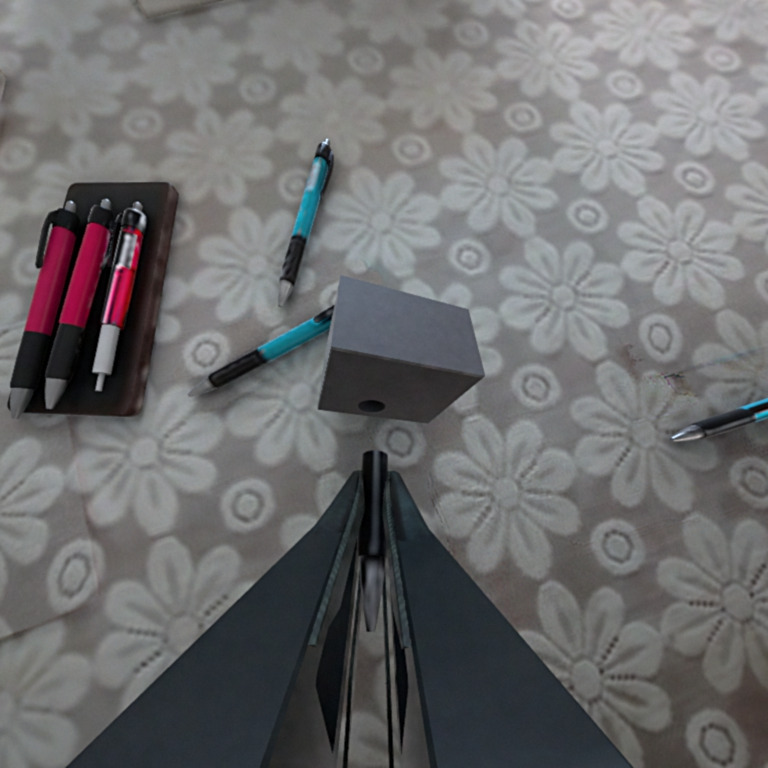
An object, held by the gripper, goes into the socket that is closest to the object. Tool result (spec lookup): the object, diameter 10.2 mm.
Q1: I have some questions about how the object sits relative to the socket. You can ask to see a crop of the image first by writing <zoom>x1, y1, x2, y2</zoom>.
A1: <zoom>240, 360, 480, 600</zoom>
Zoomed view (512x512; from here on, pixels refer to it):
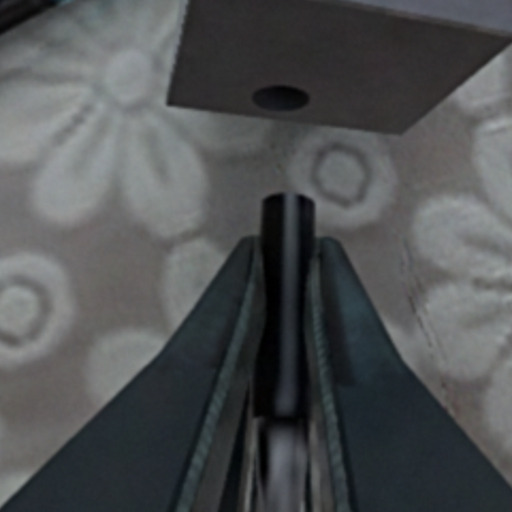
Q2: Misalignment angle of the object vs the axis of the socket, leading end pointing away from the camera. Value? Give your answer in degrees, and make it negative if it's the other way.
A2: 9
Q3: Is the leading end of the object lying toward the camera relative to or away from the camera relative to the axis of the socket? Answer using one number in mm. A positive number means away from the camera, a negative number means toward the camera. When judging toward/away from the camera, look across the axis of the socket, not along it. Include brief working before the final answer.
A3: Leading end at [287, 204], socket at [280, 99]
Gap along the axis ≈ 18.7 mm
Pushed straight in, it lands at [289, 111]
Its miss has a component of 12.2 px away from the camera
Scale that way ≈ 2.2 px/mm
Offset = 12.2 / 2.2 = 5.5 mm
Answer: 5.5
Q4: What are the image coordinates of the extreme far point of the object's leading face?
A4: [287, 216]
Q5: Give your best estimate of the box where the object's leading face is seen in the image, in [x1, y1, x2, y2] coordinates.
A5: [260, 192, 315, 216]
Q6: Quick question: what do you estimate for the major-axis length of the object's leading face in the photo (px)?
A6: 56
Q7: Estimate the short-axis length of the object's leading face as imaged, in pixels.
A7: 24
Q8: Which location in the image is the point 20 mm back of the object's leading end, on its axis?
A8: [285, 323]
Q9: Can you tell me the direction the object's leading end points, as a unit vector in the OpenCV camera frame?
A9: [0.00, -0.76, 0.64]
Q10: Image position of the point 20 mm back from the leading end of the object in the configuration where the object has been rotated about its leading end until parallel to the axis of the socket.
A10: [286, 326]
